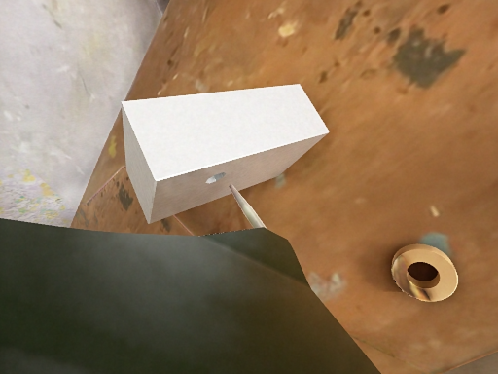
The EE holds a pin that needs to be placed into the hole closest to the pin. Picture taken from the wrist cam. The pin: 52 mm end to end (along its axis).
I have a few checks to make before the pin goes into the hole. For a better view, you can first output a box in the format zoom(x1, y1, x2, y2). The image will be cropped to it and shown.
zoom(170, 170, 280, 280)
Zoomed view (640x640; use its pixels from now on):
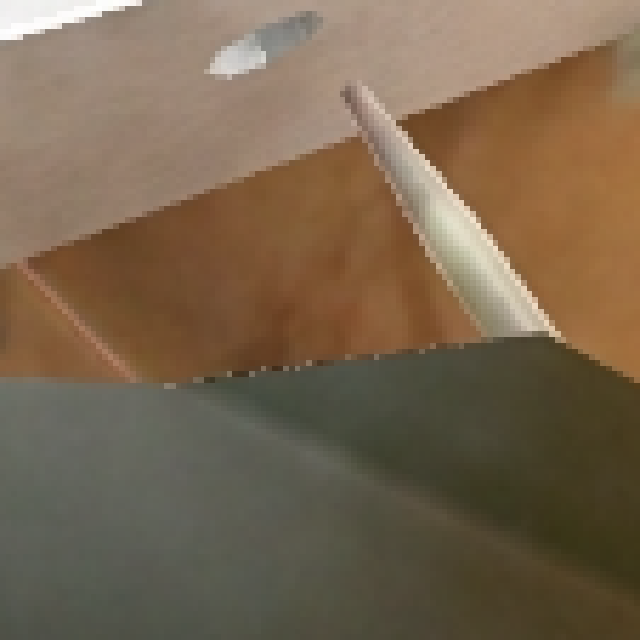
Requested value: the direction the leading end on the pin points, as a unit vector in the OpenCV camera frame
[-0.56, -0.77, 0.31]
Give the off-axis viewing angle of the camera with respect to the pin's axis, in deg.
69
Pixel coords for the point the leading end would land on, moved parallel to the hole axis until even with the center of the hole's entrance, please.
(322,35)
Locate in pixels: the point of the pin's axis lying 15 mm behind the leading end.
(452,236)
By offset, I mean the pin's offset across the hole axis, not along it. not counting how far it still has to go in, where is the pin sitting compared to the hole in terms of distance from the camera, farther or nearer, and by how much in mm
farther, 4.4 mm
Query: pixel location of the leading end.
(346,83)
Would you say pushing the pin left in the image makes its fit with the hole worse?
No
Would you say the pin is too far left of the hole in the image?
No
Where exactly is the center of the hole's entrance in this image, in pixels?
(266,45)
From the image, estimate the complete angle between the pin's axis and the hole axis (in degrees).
11
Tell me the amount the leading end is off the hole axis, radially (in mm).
6.1
